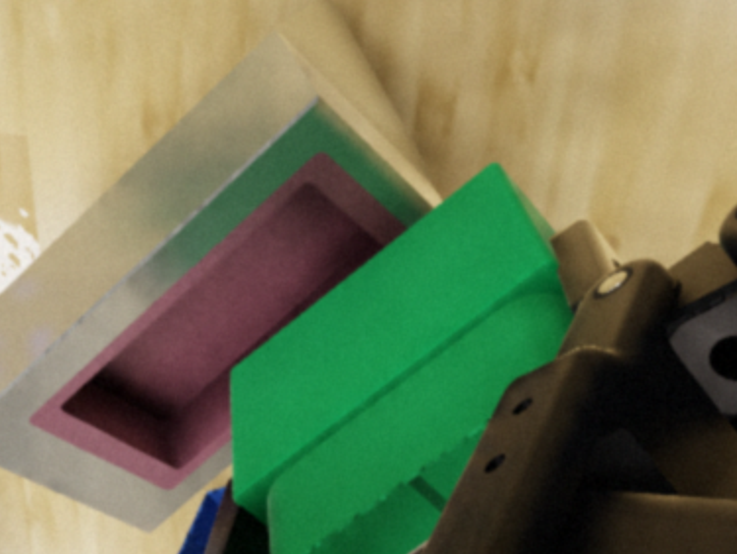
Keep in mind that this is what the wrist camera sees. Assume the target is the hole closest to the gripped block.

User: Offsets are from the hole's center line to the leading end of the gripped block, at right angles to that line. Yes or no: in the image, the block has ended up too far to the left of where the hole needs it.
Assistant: No
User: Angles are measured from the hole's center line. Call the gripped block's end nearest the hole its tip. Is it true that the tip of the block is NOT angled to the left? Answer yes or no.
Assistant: yes
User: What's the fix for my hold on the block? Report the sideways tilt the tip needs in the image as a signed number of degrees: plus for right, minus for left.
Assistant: -9°
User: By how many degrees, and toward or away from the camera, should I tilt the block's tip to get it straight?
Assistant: 14 degrees, toward the camera.
